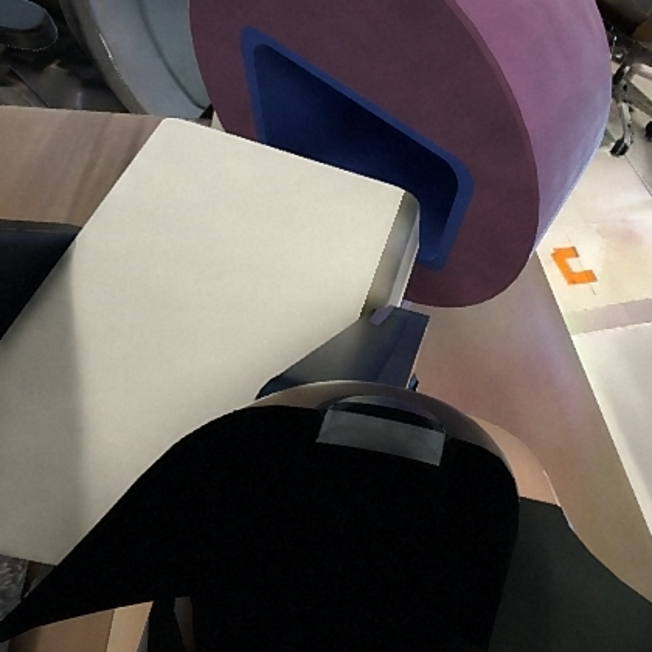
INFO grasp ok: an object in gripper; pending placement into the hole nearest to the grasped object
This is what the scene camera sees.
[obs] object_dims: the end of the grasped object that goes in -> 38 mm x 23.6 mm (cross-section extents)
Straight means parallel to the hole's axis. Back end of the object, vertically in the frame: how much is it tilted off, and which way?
26°, down
